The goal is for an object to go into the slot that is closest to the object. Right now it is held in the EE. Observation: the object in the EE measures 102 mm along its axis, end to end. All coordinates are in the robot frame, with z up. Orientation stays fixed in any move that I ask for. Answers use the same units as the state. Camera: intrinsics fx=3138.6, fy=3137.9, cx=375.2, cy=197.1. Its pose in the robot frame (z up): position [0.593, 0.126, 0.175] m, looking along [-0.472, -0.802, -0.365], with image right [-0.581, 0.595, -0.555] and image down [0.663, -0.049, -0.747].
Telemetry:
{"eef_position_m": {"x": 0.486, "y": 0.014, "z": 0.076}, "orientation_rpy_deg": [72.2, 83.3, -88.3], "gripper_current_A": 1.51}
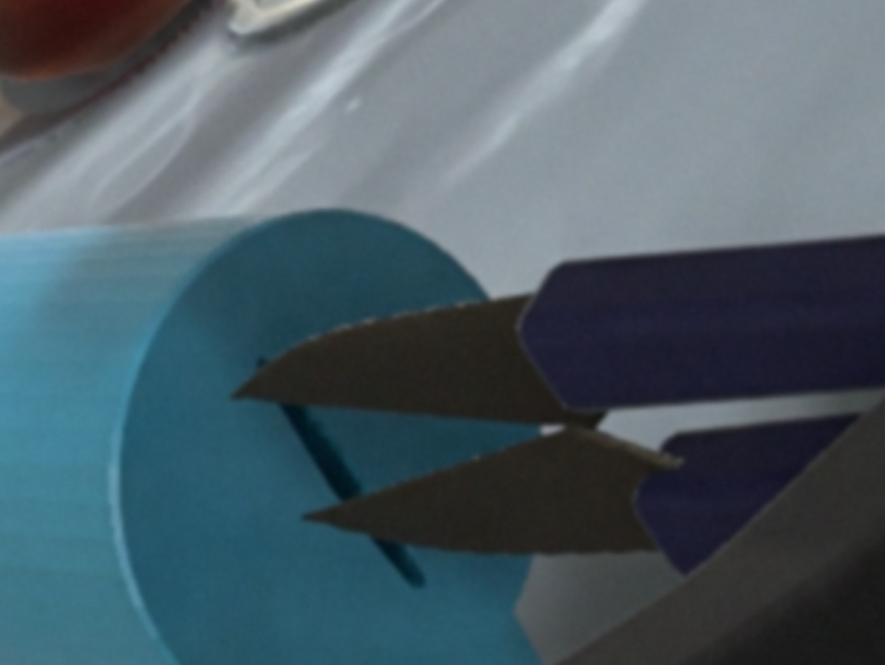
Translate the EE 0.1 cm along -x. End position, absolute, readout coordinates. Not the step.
{"x": 0.485, "y": 0.014, "z": 0.076}
